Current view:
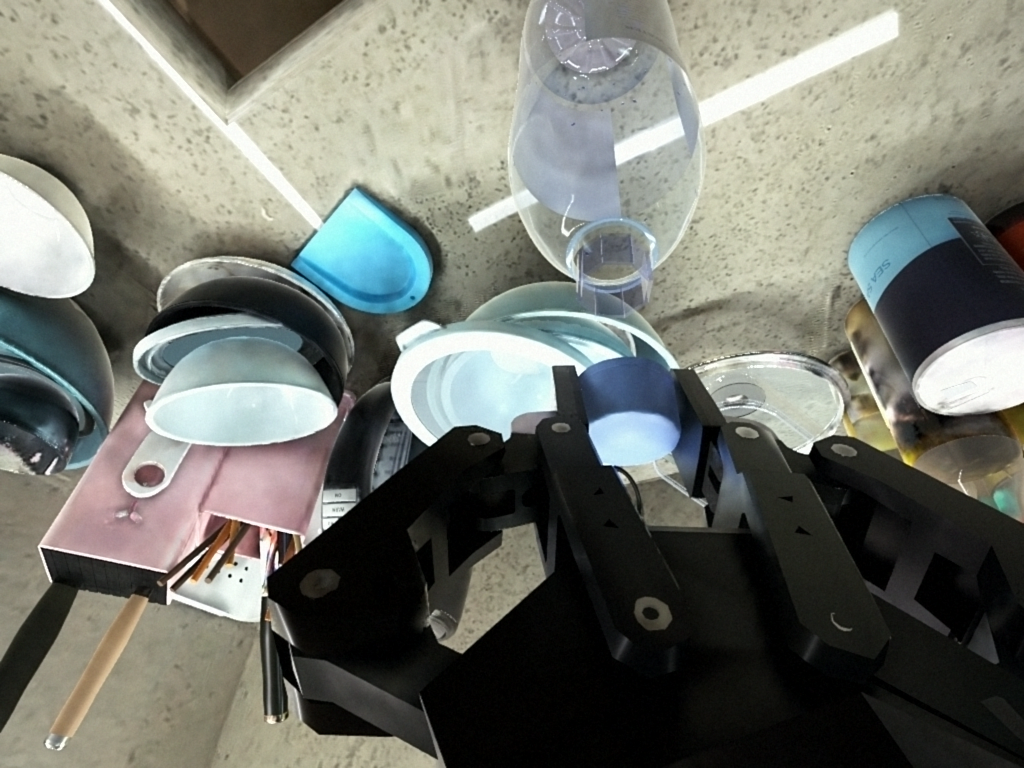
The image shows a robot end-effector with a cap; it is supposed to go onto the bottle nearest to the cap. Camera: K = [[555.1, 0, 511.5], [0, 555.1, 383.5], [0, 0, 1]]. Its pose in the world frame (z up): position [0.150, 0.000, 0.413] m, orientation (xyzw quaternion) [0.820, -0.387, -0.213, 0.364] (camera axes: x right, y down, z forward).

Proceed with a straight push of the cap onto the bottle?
No. Shift the cap 13.4 mm towards the camera. Then slide it straight on.
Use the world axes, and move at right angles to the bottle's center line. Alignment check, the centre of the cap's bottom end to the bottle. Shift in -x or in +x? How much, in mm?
+x, 8.7 mm
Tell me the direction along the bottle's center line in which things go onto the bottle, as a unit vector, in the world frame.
[0.00, 0.00, -1.00]
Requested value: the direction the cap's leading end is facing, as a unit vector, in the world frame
[0.01, 0.04, -1.00]
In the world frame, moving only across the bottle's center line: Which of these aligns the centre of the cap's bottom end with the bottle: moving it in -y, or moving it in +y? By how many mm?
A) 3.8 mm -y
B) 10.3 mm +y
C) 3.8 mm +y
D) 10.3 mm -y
B
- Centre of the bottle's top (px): [614, 291]
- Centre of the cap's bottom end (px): [622, 388]
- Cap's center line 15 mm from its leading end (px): [626, 430]
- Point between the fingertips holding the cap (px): [618, 395]
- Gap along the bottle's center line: 29.4 mm
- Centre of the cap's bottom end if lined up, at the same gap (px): [619, 358]
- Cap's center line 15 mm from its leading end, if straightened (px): [625, 429]
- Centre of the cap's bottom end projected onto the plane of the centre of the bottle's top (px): [617, 321]
